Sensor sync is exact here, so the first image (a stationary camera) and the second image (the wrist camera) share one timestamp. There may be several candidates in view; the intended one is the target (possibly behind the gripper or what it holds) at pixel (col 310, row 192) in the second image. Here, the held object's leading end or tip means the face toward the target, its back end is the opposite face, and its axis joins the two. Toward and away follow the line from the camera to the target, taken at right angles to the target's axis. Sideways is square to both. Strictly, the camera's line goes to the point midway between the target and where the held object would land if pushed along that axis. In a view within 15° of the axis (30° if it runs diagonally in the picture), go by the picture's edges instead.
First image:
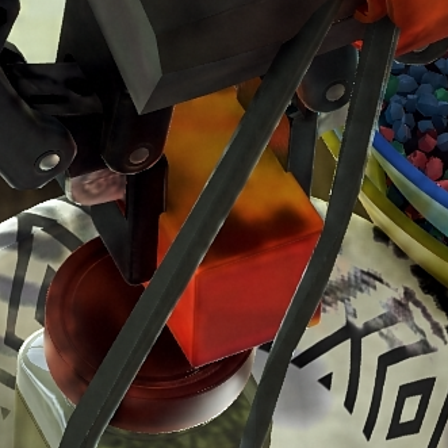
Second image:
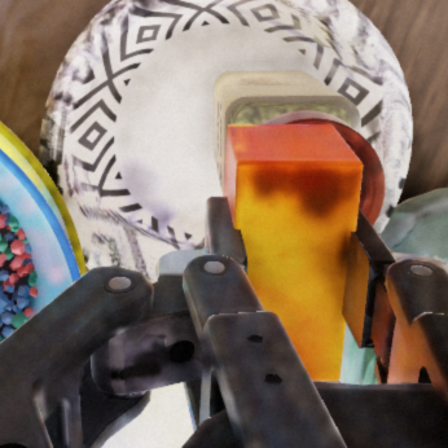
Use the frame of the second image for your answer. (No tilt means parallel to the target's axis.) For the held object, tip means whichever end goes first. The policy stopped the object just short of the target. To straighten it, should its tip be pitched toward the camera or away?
Its tip should be pitched away from the camera.
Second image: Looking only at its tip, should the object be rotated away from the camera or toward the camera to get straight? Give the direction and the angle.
Away from the camera, 5°
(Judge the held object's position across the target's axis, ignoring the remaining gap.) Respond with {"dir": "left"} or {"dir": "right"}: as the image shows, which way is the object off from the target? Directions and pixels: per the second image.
{"dir": "left"}
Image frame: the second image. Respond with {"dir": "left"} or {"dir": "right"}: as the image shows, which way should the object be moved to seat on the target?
{"dir": "right"}
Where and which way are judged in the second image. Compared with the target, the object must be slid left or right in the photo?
Right
